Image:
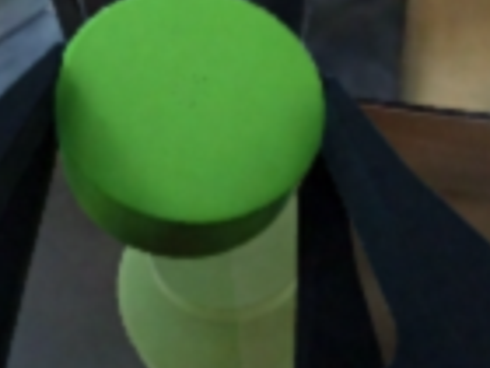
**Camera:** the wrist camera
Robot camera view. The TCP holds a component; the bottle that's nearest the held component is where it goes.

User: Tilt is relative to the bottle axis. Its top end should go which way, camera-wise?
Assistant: Away from the camera.

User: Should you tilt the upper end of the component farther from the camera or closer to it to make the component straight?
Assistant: farther

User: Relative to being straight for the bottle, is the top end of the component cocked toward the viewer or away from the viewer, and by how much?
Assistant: Toward the viewer, 8.3°

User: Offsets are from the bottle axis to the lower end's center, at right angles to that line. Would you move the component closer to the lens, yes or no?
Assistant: Yes

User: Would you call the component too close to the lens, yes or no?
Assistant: No

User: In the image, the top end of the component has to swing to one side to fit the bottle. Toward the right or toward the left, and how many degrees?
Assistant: Toward the left, 9.7°

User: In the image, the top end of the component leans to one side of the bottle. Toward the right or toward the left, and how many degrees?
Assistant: Toward the right, 9.7°

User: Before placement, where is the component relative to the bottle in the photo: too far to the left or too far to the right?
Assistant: It's too far to the left.

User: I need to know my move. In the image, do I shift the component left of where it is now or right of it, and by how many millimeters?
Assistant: Right of it, 7.5 mm

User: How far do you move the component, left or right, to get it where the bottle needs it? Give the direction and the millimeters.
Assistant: 7.5 mm right
